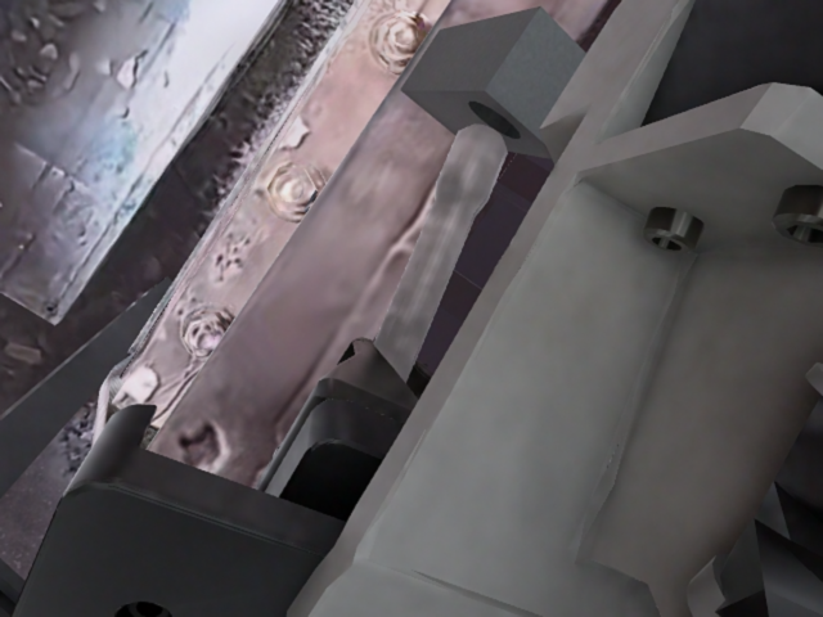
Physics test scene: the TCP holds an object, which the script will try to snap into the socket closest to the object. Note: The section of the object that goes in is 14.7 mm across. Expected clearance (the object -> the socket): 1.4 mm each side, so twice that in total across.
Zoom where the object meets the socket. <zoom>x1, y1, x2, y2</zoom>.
<zoom>320, 60, 590, 330</zoom>
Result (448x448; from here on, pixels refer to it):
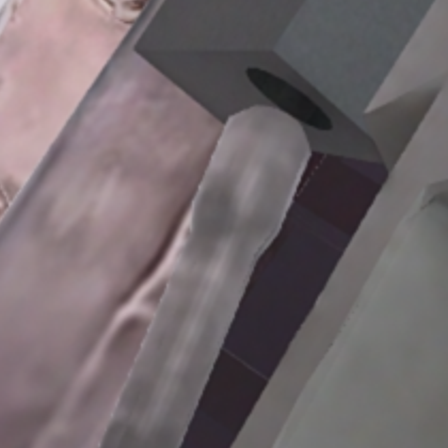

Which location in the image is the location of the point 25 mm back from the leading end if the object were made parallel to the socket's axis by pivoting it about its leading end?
[190, 248]

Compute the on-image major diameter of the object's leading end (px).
74

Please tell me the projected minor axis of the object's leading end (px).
33

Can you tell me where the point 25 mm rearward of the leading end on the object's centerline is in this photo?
[218, 256]

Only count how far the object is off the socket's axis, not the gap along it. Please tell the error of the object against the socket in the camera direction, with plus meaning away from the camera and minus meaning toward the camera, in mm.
-4.1 mm

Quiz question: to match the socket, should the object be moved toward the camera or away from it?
Away from it

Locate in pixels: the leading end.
[275, 122]

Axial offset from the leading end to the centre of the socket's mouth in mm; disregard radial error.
5.4 mm

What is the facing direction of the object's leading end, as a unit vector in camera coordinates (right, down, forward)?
[0.38, -0.91, 0.15]

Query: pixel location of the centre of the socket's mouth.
[289, 99]

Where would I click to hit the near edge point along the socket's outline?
[296, 88]

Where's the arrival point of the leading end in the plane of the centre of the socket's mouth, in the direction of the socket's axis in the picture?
[293, 95]

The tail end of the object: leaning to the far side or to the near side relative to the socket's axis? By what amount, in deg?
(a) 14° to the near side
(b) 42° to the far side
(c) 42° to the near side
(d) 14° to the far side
a

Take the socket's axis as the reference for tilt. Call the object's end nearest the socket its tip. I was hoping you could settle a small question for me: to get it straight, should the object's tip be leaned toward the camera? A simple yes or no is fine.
Yes

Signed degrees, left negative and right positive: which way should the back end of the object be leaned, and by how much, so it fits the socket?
-11°

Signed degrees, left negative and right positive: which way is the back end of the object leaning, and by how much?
+11°

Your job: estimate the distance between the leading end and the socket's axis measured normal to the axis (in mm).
4.2
